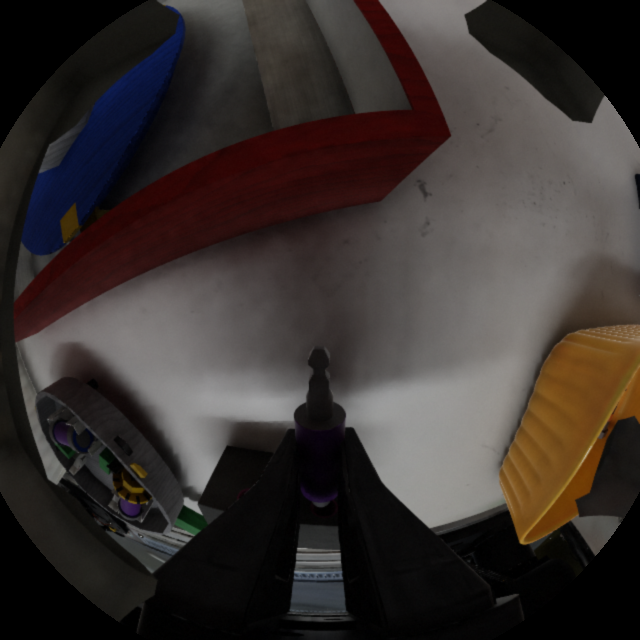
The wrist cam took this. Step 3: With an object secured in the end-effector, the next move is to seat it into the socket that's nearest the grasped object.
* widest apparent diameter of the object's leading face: 16 px
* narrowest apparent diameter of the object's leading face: 12 px
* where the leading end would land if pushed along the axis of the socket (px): x=320, y=507
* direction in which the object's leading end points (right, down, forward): [0.01, 0.96, 0.28]
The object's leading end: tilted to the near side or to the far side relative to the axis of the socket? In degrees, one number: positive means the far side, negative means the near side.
1
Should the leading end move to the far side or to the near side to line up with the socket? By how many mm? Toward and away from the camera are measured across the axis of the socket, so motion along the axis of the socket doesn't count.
far side, 0.2 mm
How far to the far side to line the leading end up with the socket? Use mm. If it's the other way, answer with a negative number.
0.2
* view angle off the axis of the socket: 32 deg
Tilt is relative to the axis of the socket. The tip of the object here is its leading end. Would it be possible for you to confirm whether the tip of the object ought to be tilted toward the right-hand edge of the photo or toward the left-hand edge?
It ought to be tilted toward the left-hand edge.
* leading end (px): x=321, y=502
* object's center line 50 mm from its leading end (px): x=320, y=430
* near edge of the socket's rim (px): x=323, y=516
